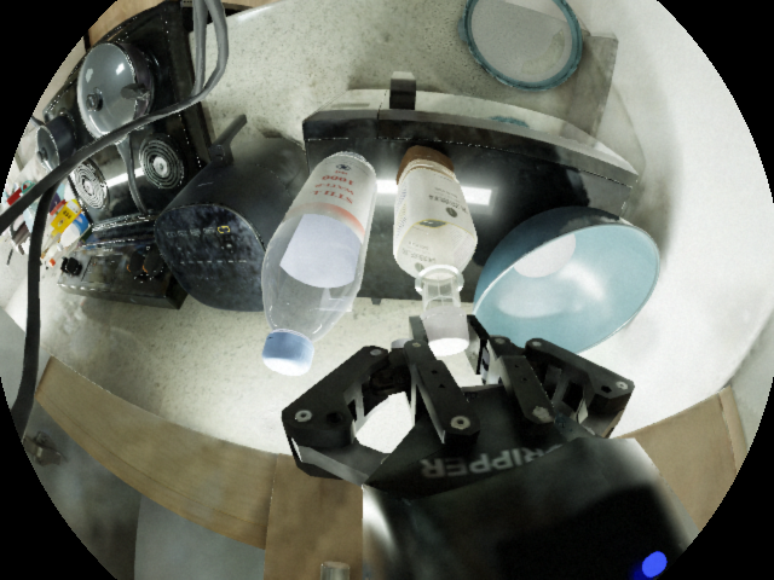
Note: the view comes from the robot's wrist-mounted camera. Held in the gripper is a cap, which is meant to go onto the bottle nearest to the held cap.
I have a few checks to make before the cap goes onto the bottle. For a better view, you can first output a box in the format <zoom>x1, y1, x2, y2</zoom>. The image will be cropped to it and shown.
<zoom>370, 250, 500, 380</zoom>
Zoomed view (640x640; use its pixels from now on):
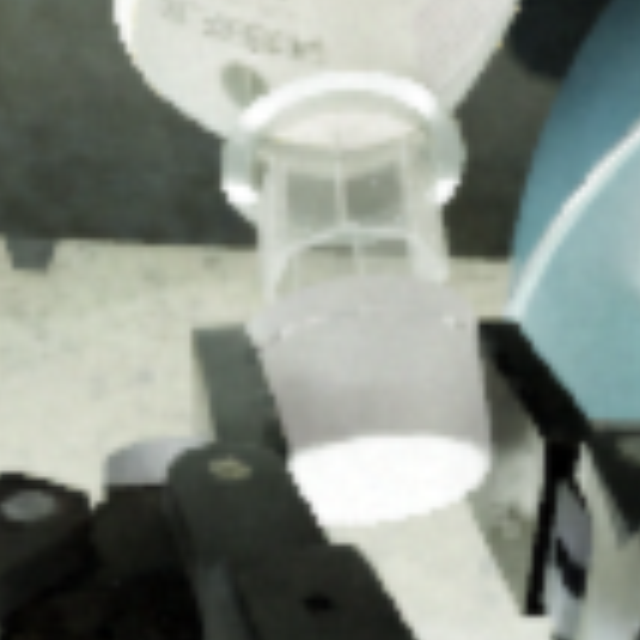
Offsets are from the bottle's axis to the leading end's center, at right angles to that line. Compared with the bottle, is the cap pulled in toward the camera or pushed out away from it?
Pushed out
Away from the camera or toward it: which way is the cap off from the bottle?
away
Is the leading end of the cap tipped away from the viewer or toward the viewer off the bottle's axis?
toward
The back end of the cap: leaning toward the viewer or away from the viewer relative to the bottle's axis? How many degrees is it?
away, 6°
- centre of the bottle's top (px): x=355, y=283
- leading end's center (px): x=358, y=335
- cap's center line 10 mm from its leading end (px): x=366, y=407
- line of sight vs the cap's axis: 61°
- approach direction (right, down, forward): [0.05, -0.75, 0.66]
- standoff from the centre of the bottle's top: 7 mm
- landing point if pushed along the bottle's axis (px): x=354, y=293
